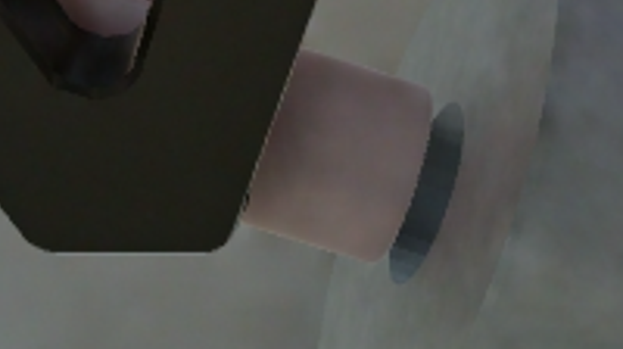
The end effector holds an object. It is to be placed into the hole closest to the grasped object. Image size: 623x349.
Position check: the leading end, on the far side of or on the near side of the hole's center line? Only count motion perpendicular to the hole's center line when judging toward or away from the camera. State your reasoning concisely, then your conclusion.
Leading end at (405, 176), hole at (425, 192)
Gap along the axis ≈ 2.5 mm
Pushed straight in, it lands at (437, 187)
Its miss has a component of 9.5 px to the near side
Scale that way ≈ 3.58 px/mm
Offset = 9.5 / 3.58 = 2.7 mm
Answer: Near side

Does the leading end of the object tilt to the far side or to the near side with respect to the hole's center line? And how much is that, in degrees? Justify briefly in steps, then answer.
Leading end at (405, 176)
10 mm back along its center line: (271, 135)
If it were straight, that would be at (273, 133)
The difference has a component of 2.4 px to the far side
At about 2.56 px/mm, that's 2.4 / 2.56 = 0.9 mm
Its back end leans asin(0.9 / 10) = 5° that way, so its leading end points to the near side
Answer: 5° to the near side

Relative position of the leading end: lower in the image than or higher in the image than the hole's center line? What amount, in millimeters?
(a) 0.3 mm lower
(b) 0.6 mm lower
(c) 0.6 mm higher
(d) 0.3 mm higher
c

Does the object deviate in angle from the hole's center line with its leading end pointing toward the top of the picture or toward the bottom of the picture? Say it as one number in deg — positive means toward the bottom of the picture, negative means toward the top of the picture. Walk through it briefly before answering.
Leading end at (405, 176)
10 mm back along its center line: (271, 135)
If it were straight, that would be at (273, 133)
The difference has a component of 2.1 px toward the bottom of the picture
At about 14.08 px/mm, that's 2.1 / 14.08 = 0.1 mm
Its back end leans asin(0.1 / 10) = 1° that way, so its leading end points toward the top of the picture
Answer: -1
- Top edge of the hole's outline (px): (455, 101)
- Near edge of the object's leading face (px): (419, 181)
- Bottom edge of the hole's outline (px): (395, 284)
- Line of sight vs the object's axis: 81°
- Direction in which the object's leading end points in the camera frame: [0.95, 0.30, 0.01]
